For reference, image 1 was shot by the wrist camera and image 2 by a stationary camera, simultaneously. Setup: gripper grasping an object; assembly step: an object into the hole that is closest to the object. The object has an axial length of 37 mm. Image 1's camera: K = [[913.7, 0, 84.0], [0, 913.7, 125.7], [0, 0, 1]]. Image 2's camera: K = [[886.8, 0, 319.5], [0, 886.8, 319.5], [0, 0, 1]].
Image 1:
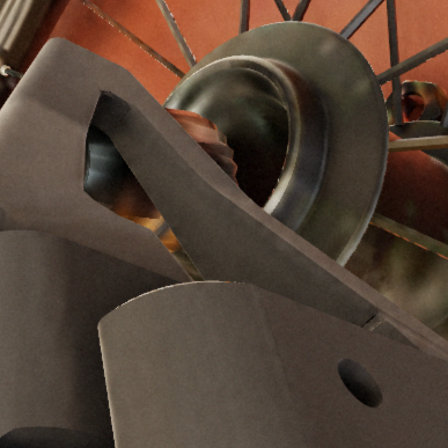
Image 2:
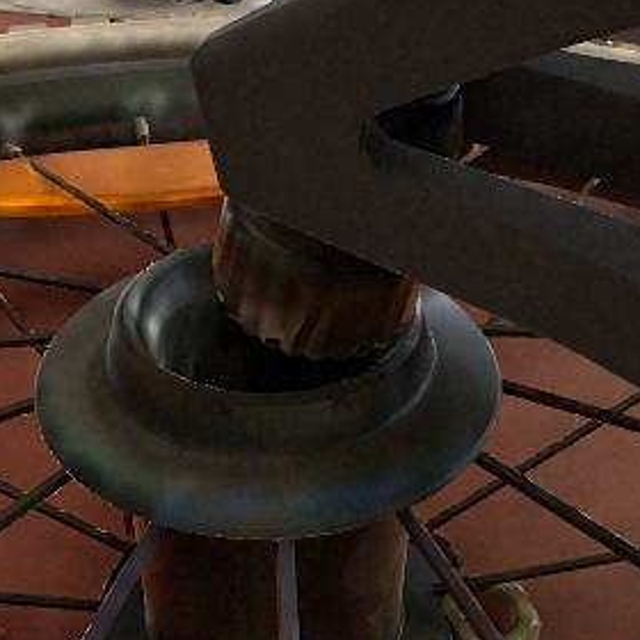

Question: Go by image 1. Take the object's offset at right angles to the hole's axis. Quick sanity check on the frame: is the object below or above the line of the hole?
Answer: Below

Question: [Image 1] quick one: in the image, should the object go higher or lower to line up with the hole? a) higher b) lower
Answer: a

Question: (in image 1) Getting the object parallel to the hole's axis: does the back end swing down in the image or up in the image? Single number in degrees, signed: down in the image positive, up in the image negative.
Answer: -11.8

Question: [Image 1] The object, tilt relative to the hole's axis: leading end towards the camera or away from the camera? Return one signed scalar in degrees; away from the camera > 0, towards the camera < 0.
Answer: +7.3

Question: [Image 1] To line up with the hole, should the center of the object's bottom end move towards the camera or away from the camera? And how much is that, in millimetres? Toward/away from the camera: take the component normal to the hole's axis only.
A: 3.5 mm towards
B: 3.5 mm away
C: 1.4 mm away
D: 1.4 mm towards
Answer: B

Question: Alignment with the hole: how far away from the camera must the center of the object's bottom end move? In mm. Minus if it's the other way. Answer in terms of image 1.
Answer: +3.5
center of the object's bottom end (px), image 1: (189, 182)
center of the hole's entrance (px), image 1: (208, 154)
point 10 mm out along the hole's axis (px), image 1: (168, 134)
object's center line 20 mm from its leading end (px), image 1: (102, 171)
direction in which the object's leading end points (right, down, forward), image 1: [0.75, 0.12, 0.65]
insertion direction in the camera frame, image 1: [0.75, 0.35, 0.56]
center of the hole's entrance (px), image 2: (270, 302)
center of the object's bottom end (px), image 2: (310, 295)
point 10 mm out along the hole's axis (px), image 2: (269, 231)
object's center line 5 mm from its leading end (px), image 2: (319, 263)
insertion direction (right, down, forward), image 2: [-0.02, 0.83, 0.56]
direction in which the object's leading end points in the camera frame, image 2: [-0.20, 0.71, 0.68]
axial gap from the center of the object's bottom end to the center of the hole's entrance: 4.1 mm
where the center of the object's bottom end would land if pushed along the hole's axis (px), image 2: (310, 324)
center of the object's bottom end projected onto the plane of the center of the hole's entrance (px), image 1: (205, 190)
